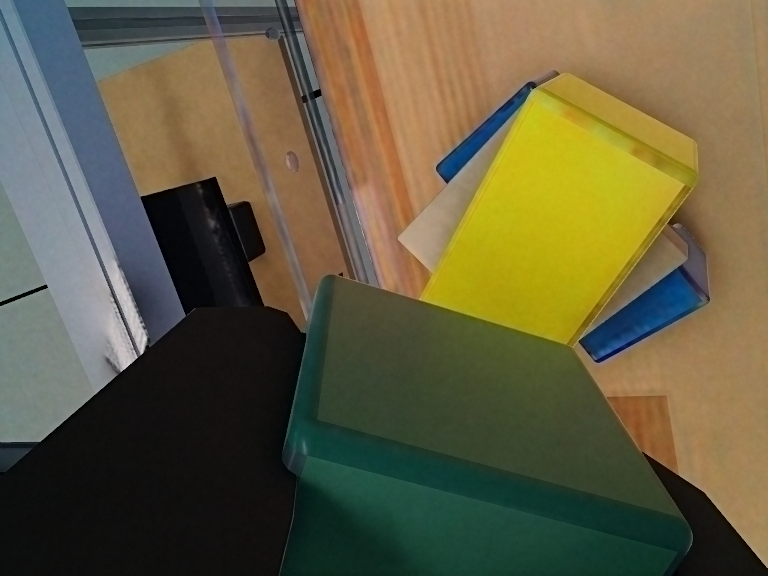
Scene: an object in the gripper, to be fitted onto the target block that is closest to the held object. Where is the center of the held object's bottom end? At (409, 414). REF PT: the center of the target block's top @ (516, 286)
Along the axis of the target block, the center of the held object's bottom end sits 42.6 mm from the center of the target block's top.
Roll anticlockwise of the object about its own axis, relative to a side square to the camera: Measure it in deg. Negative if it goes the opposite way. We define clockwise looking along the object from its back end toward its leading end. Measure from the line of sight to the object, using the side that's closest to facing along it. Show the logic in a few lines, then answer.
Across its leading end, its midline runs from (287, 380) to (526, 446)
Square to the camera, that would run from (284, 426) to (536, 401)
So it's rolled about 24° clockwise
=> -24

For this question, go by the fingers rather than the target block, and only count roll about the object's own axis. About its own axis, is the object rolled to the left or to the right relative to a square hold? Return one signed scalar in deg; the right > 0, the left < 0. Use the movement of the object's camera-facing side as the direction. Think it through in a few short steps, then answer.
Across its leading end, its midline runs from (287, 380) to (526, 446)
Square in the fingers, that would run from (288, 375) to (523, 450)
So it's rolled about 3° to the left
=> -3

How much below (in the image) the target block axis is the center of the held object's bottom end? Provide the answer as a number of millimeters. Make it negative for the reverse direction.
-0.4

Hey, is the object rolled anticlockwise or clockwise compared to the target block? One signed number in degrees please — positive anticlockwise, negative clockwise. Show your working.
Across its leading end, its midline runs from (287, 380) to (526, 446)
Matched to the target block, that would run from (291, 368) to (520, 456)
So it's rolled about 6° anticlockwise
=> 6

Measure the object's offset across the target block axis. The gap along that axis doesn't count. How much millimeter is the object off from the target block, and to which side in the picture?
3.0 mm to the left
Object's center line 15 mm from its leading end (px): (419, 502)
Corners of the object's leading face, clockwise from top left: (323, 266), (577, 343), (481, 536), (255, 479)
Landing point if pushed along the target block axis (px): (499, 281)
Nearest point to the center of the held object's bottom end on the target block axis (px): (433, 423)
